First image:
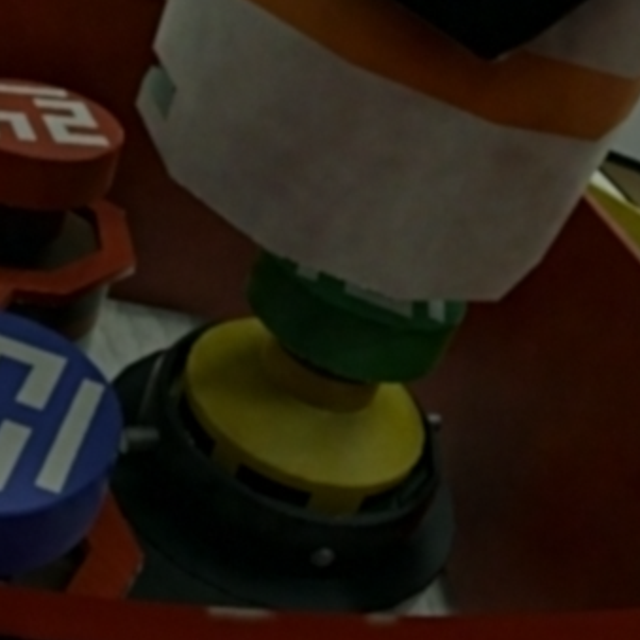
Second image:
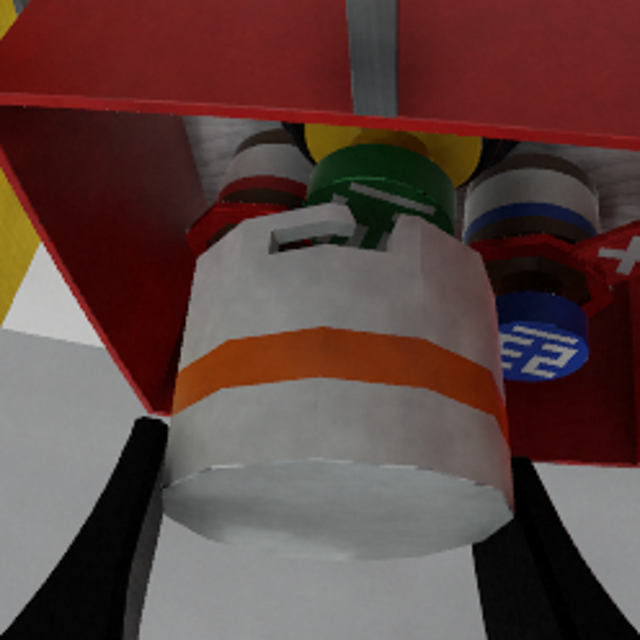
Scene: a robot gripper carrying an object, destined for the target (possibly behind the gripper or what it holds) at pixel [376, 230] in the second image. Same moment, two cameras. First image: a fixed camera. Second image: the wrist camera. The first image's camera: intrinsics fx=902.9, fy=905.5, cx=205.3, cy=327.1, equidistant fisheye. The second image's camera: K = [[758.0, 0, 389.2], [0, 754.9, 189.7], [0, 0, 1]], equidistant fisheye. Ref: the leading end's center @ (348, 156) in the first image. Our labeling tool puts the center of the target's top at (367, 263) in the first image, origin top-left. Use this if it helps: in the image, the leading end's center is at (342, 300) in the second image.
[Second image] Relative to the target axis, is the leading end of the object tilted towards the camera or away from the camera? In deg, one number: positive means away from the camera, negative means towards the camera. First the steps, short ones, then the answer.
Leading end at (342, 300)
30 mm back along its center line: (338, 431)
If it were straight, that would be at (317, 429)
The difference has a component of 1.1 px towards the camera
At about 1.95 px/mm, that's 1.1 / 1.95 = 0.6 mm
Its back end leans asin(0.6 / 30) = 1° that way, so its leading end points away from the camera
=> +1
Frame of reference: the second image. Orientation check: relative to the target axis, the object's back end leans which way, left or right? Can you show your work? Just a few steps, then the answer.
Leading end at (342, 300)
30 mm back along its center line: (338, 431)
If it were straight, that would be at (317, 429)
The difference has a component of 21.3 px right
At about 5.28 px/mm, that's 21.3 / 5.28 = 4.0 mm
Its back end leans asin(4.0 / 30) = 8° that way, so its leading end points left
=> Right
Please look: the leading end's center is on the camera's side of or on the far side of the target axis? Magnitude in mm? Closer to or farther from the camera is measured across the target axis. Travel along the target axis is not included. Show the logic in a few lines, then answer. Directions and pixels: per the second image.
The second image: leading end at (342, 300), target at (376, 230)
The first image: leading end at (348, 156), target at (367, 263)
Let g be the gap along the axis, d the offset away from the second image's camera, and s the offset to the right in the second image
s ≈ -4.2 mm
In the second image it looks 15.9 mm out along the axis: 0.79 g + 0.61 d + 0.01 s = 15.9
In the first image it looks -9.0 mm across the axis (right is positive): -0.96 d + 0.29 s = -9.0
Solving: g = 13.9 mm, d = 8.1 mm
=> 8.1 mm to the far side
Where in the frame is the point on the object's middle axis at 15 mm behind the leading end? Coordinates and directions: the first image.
(387, 69)
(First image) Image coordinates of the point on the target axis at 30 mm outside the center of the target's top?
(444, 84)
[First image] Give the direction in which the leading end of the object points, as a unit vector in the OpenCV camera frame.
[-0.29, 0.71, 0.65]
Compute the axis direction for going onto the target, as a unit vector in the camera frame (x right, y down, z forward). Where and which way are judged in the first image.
[-0.28, 0.79, 0.54]
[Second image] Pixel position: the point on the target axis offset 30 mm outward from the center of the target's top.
(354, 352)
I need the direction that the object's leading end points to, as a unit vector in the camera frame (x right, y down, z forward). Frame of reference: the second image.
[-0.01, -0.75, 0.66]
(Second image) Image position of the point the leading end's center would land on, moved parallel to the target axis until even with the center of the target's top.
(353, 248)
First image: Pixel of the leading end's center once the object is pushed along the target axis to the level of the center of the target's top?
(316, 235)
